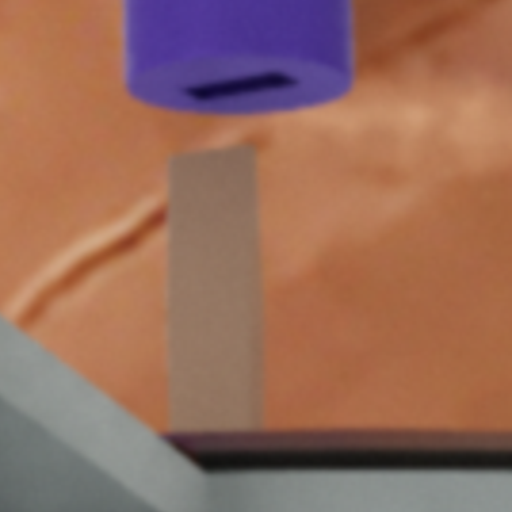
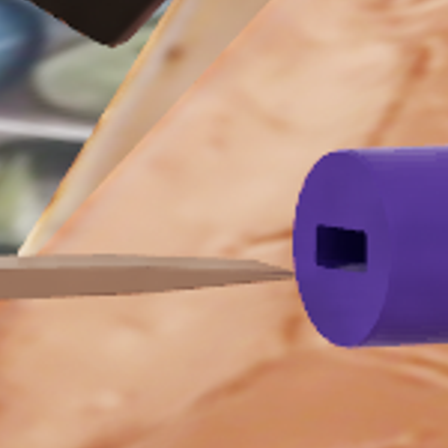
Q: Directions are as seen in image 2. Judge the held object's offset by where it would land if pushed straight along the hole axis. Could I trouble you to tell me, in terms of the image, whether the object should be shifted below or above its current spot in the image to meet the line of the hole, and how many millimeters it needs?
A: Above, 1.6 mm
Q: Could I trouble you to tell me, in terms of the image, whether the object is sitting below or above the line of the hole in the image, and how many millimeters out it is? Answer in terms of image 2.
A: Below, 1.6 mm
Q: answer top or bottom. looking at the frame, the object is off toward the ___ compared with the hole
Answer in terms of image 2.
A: bottom
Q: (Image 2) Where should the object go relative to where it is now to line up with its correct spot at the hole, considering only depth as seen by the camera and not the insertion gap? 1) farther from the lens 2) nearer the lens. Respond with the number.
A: 2
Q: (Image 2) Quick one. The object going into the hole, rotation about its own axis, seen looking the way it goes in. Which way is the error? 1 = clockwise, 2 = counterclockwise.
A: 1
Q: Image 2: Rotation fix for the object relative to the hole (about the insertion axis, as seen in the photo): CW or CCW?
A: CCW
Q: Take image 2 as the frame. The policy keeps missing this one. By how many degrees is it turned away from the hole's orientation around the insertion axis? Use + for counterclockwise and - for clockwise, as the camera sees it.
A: -4°
